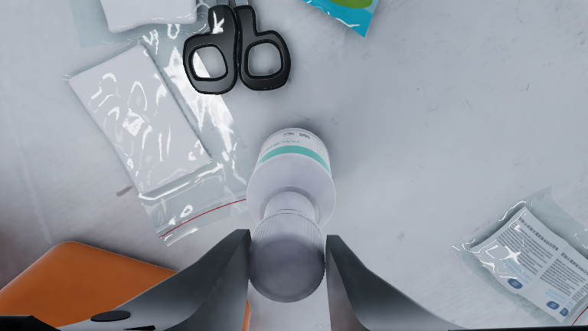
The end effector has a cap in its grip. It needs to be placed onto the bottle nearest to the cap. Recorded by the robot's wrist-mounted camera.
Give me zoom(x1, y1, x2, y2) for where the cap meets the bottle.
zoom(190, 160, 340, 310)
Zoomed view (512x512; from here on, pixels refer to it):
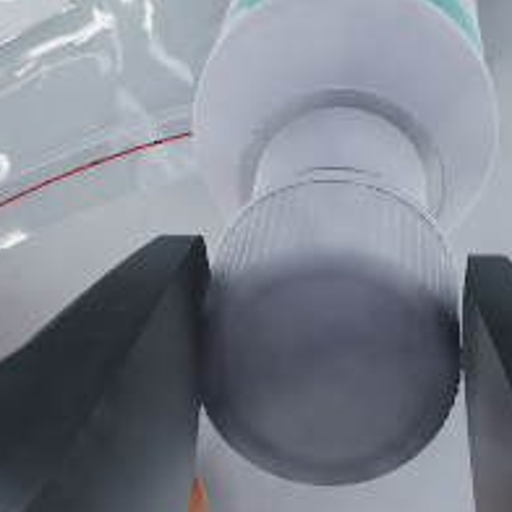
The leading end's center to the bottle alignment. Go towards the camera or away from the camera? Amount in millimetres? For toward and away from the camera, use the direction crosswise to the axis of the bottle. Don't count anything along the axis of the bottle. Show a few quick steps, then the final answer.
Leading end at (334, 284), bottle at (335, 250)
Gap along the axis ≈ 12.8 mm
Pushed straight on, it lands at (338, 231)
Its miss has a component of 19.2 px towards the camera
Scale that way ≈ 7.27 px/mm
Offset = 19.2 / 7.27 = 2.6 mm
Answer: away, 2.6 mm
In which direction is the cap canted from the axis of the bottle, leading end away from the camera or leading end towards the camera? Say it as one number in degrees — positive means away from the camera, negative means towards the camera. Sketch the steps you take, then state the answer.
Leading end at (334, 284)
20 mm back along its center line: (326, 371)
If it were straight, that would be at (326, 384)
The difference has a component of 11.8 px towards the camera
At about 8.57 px/mm, that's 11.8 / 8.57 = 1.4 mm
Its back end leans asin(1.4 / 20) = 4° that way, so its leading end points away from the camera
Answer: 4
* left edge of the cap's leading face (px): (211, 274)
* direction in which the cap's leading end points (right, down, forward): [0.03, -0.26, 0.97]
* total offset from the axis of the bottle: 2.6 mm
